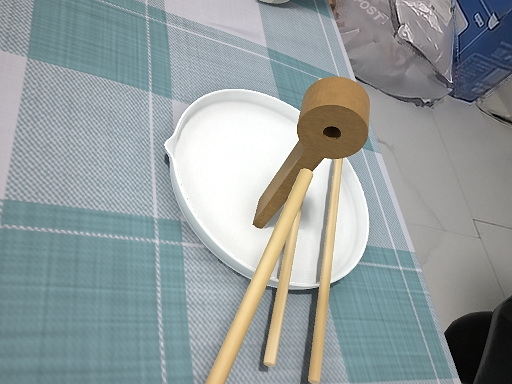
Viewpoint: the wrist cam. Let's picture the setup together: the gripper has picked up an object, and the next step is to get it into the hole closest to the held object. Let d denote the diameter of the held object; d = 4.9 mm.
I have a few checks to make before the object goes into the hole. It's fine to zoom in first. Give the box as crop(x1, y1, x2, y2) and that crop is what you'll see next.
crop(210, 60, 380, 230)
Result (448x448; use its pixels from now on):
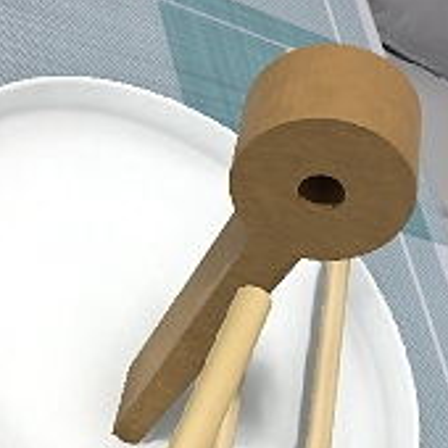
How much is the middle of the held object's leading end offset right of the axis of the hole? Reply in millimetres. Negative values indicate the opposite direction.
-7
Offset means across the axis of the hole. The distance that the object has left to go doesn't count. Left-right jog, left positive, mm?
-7 mm
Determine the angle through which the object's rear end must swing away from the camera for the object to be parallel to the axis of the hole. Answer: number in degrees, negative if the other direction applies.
-12.6
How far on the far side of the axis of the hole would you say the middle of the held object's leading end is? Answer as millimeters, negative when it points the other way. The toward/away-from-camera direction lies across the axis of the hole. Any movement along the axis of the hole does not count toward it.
-3
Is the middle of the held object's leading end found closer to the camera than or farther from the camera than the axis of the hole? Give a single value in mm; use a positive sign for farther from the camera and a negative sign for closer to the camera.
-3
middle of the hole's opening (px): (321, 193)
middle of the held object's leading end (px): (256, 295)
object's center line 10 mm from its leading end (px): (229, 356)
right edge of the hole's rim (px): (345, 196)
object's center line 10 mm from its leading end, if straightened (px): (246, 350)
